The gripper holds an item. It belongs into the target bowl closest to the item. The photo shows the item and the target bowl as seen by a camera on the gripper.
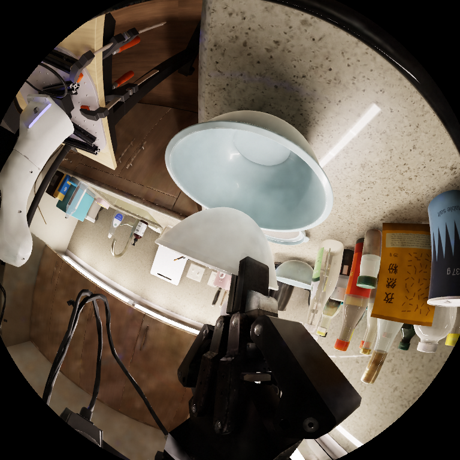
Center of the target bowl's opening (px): (243, 193)
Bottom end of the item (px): (236, 214)
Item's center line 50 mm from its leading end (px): (219, 258)
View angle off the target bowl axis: 61.7°
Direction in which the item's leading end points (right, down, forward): [0.35, -0.90, 0.26]
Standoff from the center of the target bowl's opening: 22.2 mm
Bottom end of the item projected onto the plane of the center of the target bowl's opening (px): (242, 197)
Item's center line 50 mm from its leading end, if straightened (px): (219, 258)
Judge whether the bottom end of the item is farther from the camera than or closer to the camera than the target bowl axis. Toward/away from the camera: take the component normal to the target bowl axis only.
Farther
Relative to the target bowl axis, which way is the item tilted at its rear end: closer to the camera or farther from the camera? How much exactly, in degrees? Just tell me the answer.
Farther, 0.7°
